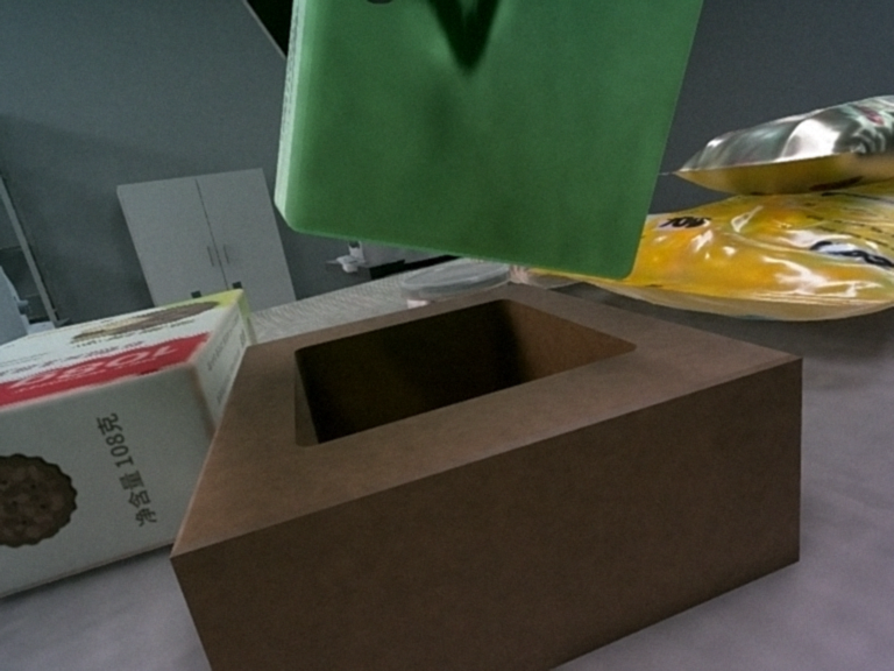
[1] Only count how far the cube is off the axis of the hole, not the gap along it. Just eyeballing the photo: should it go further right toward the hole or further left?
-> It should go further left.
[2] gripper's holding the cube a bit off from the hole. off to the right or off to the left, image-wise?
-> to the right
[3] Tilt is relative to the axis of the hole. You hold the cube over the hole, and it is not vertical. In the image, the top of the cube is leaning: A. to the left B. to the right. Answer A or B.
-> B
